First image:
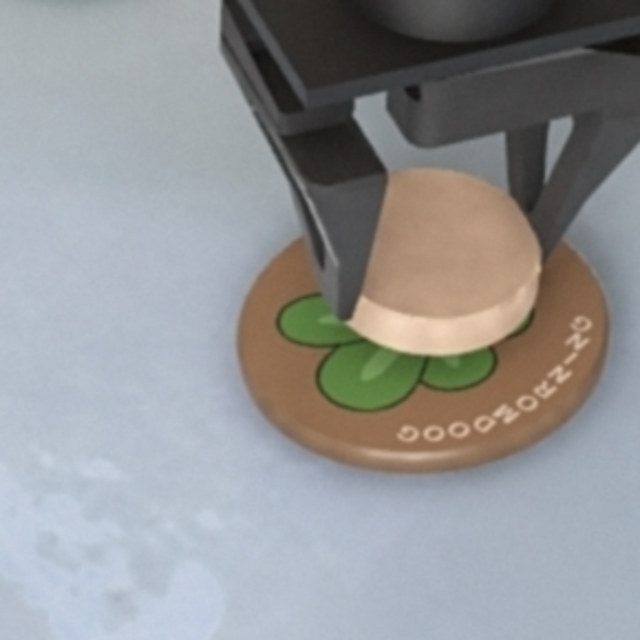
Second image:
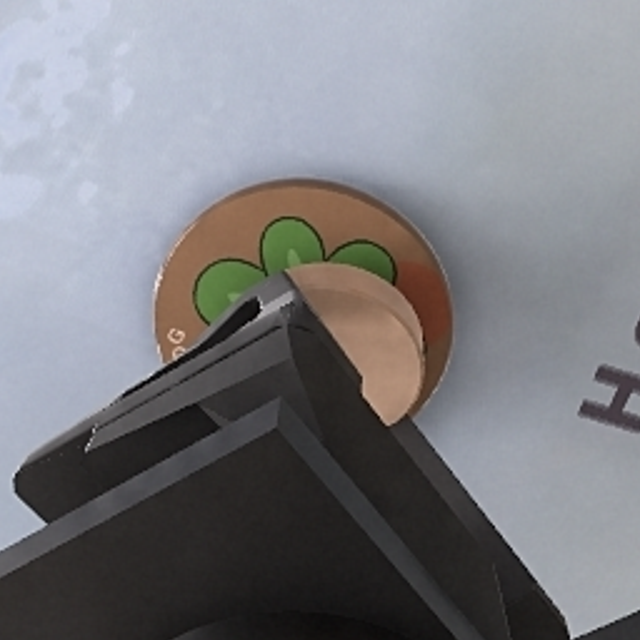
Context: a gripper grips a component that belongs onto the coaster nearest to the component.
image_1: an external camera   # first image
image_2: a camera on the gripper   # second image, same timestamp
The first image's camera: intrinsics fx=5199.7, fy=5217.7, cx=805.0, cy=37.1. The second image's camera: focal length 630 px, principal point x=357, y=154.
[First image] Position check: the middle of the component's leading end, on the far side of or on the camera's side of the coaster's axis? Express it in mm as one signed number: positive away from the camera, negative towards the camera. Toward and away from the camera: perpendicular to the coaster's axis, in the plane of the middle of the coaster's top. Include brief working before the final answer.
The first image: leading end at x=429, y=280, coaster at x=423, y=322
The second image: leading end at x=330, y=339, coaster at x=301, y=329
Let g be the gap along the axis, d the offset away from the first image's camera, and s the offset to the right in the first image
s ≈ 2.3 mm
In the first image it looks 10.8 mm out along the axis: 0.73 g + 0.69 d = 10.8
In the second image it looks 9.6 mm across the axis (right is positive): 0.89 d + 0.45 s = 9.6
Solving: g = 5.7 mm, d = 9.6 mm
Final answer: 9.6
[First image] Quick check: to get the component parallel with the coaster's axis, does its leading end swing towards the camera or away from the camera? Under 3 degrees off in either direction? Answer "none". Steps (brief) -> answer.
If it were straight, the component would be seen about 47° from end-on
It's seen about 45° from end-on
Its rear end leans 47 - 45 = 2° towards the camera, so its leading end points away from the camera
Final answer: none
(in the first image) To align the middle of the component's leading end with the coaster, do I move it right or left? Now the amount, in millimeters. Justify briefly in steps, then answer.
Leading end at x=429, y=280, coaster at x=423, y=322
Gap along the axis ≈ 5.8 mm
Pushed straight on, it lands at x=430, y=296
Its miss has a component of 8.7 px right
Scale that way ≈ 3.82 px/mm
Offset = 8.7 / 3.82 = 2.3 mm
Final answer: left, 2.3 mm
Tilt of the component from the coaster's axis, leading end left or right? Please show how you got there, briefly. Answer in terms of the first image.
Leading end at x=429, y=280
10 mm back along its center line: x=431, y=253
If it were straight, that would be at x=427, y=252
The difference has a component of 4.2 px right
At about 3.84 px/mm, that's 4.2 / 3.84 = 1.1 mm
Its rear end leans asin(1.1 / 10) = 6° that way, so its leading end points left
Final answer: left
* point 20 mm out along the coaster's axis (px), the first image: x=419, y=266
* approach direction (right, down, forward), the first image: [0.00, 0.76, 0.65]
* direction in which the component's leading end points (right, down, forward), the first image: [-0.12, 0.73, 0.67]
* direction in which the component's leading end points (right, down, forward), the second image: [0.07, -0.35, 0.93]
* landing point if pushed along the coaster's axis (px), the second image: x=332, y=330
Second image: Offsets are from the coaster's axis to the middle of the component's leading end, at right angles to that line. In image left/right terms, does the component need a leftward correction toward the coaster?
Yes
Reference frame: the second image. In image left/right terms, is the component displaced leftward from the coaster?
No
